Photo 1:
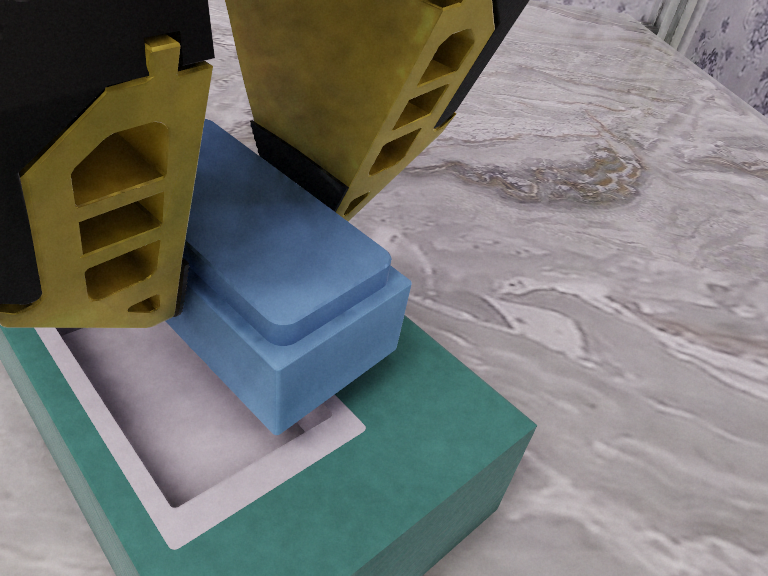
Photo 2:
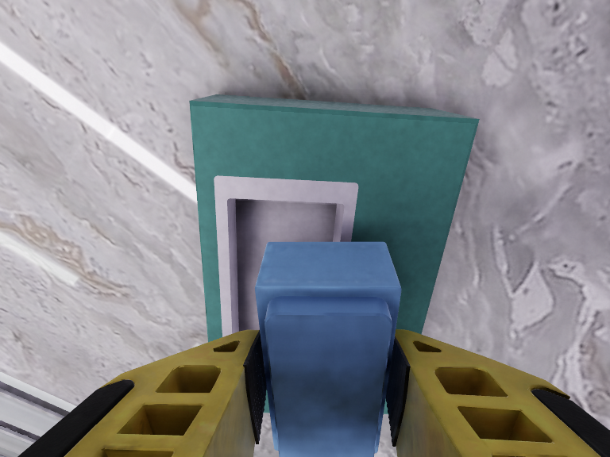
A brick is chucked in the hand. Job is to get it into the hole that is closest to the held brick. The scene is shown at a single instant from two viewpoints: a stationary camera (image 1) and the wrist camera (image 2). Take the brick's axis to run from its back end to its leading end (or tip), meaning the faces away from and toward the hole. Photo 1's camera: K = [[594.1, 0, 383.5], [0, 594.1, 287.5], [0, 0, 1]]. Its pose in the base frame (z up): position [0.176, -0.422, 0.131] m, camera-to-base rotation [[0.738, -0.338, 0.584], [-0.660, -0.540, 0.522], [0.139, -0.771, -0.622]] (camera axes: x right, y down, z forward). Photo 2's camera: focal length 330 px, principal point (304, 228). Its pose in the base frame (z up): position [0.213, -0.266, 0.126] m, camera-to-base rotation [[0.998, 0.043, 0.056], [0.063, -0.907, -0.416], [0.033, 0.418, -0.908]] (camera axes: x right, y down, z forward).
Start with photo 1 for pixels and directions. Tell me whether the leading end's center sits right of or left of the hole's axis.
Right

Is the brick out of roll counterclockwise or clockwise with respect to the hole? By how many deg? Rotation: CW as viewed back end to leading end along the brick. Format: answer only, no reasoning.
Counterclockwise, 5°

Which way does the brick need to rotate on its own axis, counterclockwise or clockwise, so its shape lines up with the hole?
Clockwise

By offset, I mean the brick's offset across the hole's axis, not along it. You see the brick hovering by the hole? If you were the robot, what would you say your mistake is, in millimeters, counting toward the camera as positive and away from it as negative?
-2.8 mm

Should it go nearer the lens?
Yes

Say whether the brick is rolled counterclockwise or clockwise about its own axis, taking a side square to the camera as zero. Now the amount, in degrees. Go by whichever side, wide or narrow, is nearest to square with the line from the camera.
Counterclockwise, 34°

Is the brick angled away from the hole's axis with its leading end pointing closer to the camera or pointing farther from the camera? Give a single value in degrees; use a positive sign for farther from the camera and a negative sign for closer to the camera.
5

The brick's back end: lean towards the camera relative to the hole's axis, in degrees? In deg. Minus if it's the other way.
5

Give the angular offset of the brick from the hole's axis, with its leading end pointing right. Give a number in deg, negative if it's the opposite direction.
2

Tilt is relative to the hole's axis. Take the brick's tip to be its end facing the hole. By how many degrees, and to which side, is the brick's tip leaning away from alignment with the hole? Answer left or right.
2 degrees, right
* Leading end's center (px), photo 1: (240, 295)
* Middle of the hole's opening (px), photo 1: (175, 351)
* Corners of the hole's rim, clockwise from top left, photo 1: (33, 294), (177, 249), (334, 415), (172, 510)
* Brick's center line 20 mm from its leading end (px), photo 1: (236, 221)
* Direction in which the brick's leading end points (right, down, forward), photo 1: [-0.14, 0.71, 0.69]
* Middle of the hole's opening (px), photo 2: (282, 294)
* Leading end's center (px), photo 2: (325, 329)
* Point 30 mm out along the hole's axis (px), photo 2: (279, 364)
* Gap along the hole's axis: 12.5 mm
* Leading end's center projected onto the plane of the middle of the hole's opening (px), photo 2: (322, 304)
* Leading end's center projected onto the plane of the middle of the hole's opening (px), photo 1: (240, 337)

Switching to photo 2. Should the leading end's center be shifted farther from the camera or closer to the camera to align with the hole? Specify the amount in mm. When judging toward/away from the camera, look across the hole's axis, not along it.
Closer, 5.1 mm
